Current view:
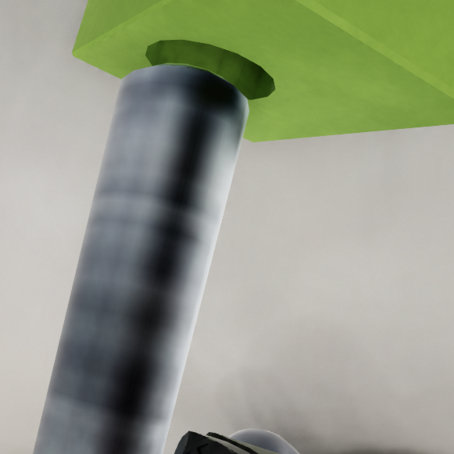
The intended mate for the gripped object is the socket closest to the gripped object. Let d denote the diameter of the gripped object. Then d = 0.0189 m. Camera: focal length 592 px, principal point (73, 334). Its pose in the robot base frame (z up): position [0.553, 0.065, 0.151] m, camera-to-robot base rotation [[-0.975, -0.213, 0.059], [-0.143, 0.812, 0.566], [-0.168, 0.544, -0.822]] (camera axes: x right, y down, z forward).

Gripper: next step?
Tilt the gripped object's tail end 5.2° to the left and 8.2° away from the viewer, pivoting on its leading end. Move the gripped object 2.5 mm to the right and 1.7 mm away from the viewer. Then guide it straight in.
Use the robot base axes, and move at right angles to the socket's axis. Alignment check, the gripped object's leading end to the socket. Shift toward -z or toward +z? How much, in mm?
1.3 mm -z
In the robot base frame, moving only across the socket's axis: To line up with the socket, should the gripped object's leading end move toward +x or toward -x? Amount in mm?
2.5 mm -x
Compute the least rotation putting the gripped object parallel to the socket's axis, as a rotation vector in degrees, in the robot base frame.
[-8, 3, -4]
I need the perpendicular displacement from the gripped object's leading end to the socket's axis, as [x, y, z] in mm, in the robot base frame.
[-2.5, 1.0, -1.3]
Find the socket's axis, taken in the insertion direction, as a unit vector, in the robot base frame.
[-0.11, -0.88, -0.46]
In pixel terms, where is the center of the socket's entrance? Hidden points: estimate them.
(209, 71)
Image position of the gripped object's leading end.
(186, 87)
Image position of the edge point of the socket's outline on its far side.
(201, 92)
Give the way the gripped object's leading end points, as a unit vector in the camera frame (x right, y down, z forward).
[0.24, -0.97, 0.02]
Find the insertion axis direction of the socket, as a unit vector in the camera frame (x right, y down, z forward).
[0.31, -0.94, -0.13]
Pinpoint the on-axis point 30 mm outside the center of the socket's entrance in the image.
(142, 266)
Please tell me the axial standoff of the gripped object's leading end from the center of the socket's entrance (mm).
3.5
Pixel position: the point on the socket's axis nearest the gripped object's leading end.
(200, 95)
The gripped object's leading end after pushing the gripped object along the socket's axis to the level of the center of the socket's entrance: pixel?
(194, 63)
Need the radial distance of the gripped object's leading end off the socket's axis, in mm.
3.0
